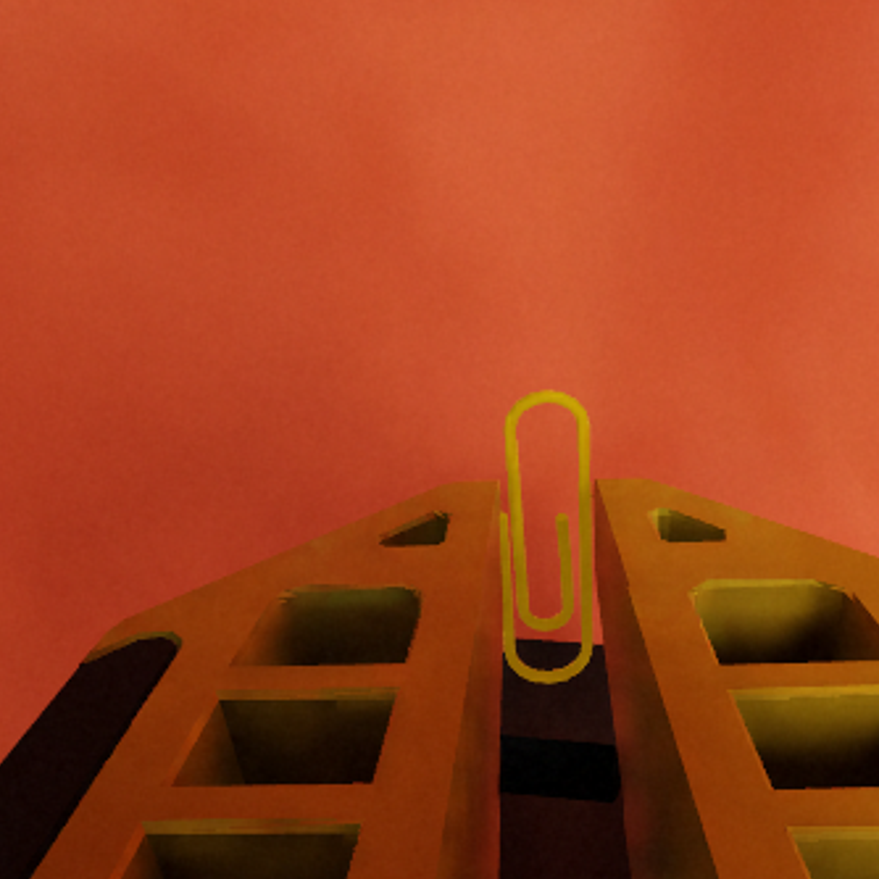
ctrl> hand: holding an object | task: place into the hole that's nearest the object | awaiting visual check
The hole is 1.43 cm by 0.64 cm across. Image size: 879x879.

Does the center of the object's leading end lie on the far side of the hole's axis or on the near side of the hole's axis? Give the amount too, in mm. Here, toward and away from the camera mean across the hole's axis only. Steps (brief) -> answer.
Leading end at (550, 681), hole at (554, 767)
Gap along the axis ≈ 12.3 mm
Pushed straight in, it lands at (553, 750)
Its miss has a component of 17.5 px to the far side
Scale that way ≈ 8.98 px/mm
Offset = 17.5 / 8.98 = 1.9 mm
So: 1.9 mm to the far side
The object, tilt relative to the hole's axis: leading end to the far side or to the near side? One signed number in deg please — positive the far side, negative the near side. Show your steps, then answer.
If it were straight, the object would be seen about 34° from end-on
It's seen about 42° from end-on
Its back end leans 42 - 34 = 8° to the far side, so its leading end points to the near side
So: -8
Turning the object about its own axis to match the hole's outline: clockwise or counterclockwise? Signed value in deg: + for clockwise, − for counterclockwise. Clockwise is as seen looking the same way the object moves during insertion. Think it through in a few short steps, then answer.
Across its leading end, its midline runs from (518, 683) to (581, 679)
Matched to the hole, that would run from (518, 679) to (582, 683)
So it's rolled about 9° counterclockwise
So: 9
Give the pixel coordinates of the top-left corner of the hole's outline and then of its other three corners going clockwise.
(492, 733), (622, 745), (621, 804), (485, 790)
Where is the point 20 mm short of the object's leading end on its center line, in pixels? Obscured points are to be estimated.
(541, 526)
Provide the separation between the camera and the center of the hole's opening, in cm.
12.1 cm
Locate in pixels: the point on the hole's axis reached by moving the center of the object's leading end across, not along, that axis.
(551, 698)
